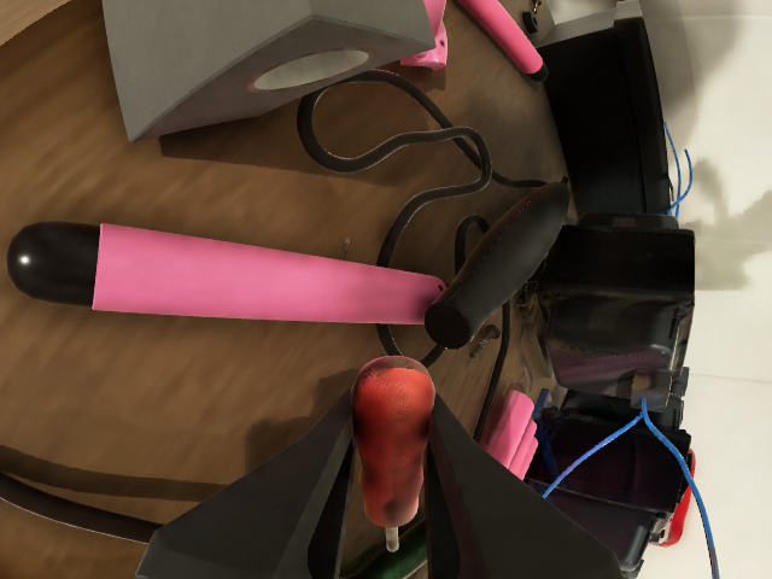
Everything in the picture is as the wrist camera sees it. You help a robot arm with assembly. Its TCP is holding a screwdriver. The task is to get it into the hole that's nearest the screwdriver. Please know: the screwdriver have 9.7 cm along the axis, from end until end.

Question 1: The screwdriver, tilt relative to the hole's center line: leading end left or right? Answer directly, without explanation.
right
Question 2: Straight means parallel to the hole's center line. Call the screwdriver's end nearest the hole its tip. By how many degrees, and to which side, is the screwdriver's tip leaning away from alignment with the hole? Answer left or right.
13.1 degrees, right
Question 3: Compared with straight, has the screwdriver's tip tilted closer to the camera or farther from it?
Closer to the camera.
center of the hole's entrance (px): (311, 70)
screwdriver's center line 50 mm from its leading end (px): (392, 488)
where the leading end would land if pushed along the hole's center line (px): (310, 70)
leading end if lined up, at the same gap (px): (393, 367)
